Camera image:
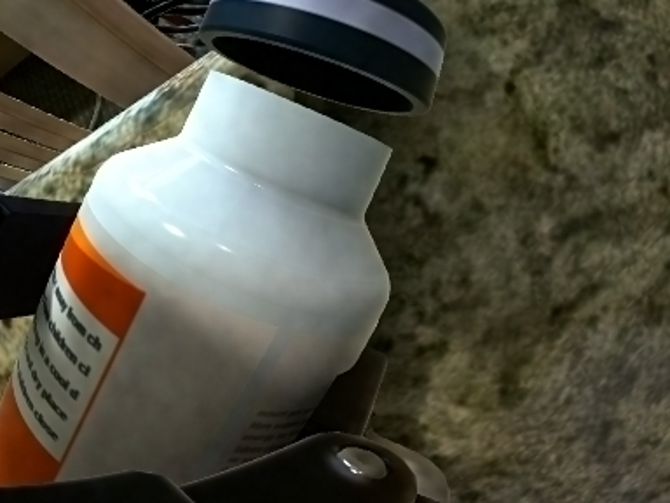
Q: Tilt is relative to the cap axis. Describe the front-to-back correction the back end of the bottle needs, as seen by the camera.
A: Leaning toward the camera

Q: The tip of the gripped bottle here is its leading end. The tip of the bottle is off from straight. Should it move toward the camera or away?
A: away

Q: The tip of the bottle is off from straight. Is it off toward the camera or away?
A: toward

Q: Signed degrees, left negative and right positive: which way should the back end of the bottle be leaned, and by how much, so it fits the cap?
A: +4.7°

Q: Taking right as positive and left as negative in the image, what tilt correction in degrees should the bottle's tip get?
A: -4.7°
